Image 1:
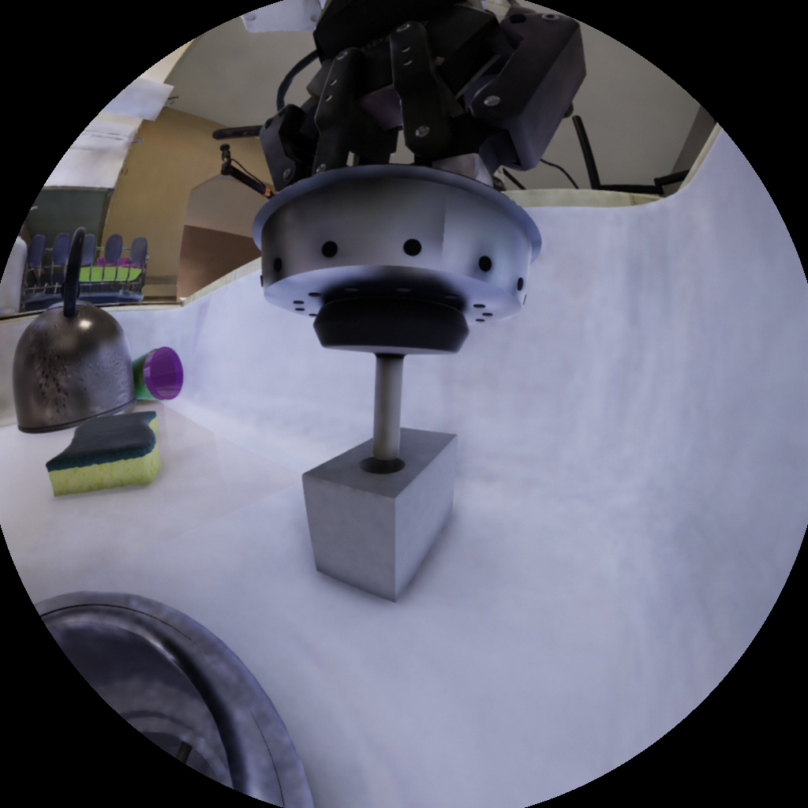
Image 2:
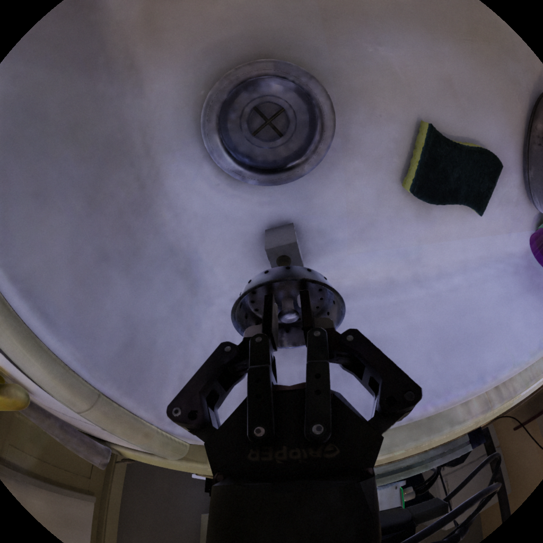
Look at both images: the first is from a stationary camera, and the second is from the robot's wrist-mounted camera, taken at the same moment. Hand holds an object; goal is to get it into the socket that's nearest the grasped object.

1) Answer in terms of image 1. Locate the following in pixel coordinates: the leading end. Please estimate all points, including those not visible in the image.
[385, 457]
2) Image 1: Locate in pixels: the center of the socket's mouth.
[381, 464]
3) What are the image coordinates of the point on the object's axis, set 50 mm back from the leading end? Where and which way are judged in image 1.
[393, 286]
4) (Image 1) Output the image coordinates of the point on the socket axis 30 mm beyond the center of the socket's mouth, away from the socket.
[381, 360]
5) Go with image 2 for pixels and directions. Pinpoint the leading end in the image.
[284, 264]
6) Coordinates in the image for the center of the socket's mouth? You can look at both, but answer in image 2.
[283, 261]
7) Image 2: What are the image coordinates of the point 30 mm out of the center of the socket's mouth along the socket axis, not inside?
[285, 283]
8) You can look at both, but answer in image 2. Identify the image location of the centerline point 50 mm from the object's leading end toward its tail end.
[287, 307]
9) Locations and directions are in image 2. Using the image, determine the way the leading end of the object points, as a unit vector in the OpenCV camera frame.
[-0.01, -0.66, 0.75]
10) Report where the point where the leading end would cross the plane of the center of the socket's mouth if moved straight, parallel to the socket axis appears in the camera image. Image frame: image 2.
[284, 263]
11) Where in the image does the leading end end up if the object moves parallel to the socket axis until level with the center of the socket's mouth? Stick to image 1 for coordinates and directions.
[385, 462]
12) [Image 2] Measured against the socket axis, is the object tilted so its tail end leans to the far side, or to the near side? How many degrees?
far side, 4°
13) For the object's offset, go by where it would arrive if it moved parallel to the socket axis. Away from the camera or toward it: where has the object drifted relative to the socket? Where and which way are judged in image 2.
Away from it
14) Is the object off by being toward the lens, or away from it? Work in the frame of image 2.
Away from the lens, 2 mm.
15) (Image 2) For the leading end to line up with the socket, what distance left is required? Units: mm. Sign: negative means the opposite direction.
0
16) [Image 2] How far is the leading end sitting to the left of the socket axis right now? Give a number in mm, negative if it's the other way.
0
